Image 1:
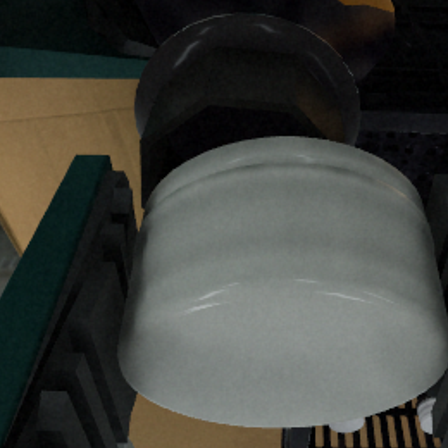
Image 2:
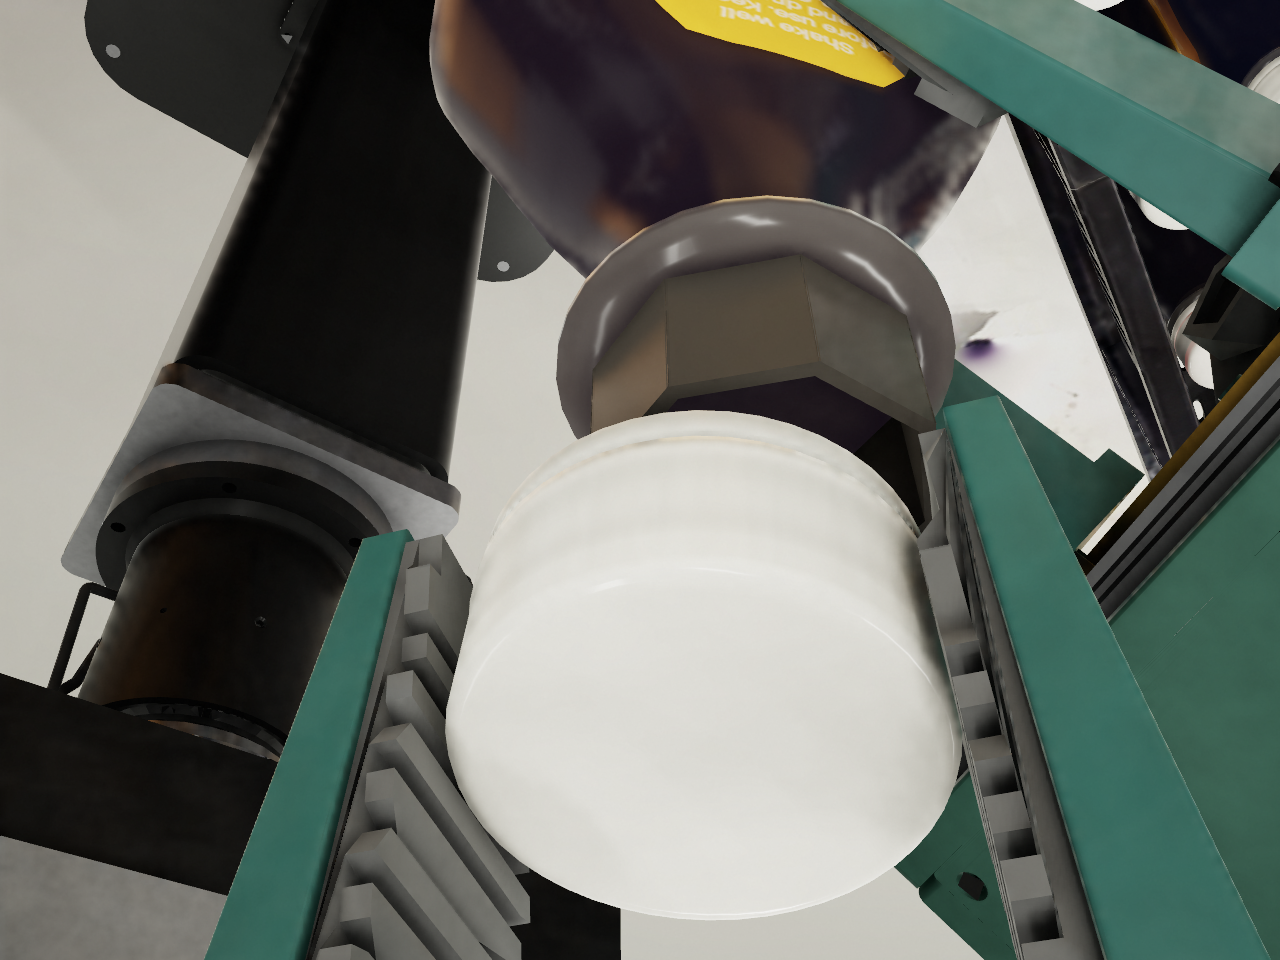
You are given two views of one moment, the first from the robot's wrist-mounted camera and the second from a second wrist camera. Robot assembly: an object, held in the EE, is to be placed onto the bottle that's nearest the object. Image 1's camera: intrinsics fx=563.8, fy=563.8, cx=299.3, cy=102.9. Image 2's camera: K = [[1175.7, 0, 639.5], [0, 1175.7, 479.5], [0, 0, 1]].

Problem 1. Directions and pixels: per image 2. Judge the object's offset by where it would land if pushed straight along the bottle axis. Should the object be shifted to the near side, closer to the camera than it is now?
Yes

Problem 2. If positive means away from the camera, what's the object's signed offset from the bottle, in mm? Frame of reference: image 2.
+1.1 mm

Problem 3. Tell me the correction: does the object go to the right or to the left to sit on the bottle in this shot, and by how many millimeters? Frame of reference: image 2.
To the right, 6.1 millimeters

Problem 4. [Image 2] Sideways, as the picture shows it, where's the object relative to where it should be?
Too far left

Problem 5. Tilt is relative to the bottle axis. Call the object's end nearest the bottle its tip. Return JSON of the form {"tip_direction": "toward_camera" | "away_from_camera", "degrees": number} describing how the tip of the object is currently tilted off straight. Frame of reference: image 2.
{"tip_direction": "away_from_camera", "degrees": 10.6}

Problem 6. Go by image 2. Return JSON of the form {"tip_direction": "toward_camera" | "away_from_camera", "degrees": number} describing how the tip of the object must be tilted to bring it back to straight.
{"tip_direction": "toward_camera", "degrees": 10.6}

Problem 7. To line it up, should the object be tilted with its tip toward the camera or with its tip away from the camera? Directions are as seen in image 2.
Tilt it 10.6° with its tip toward the camera.

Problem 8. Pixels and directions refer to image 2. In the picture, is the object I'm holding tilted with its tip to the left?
No

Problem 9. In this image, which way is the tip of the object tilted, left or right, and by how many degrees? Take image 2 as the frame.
Right, 3.3 degrees
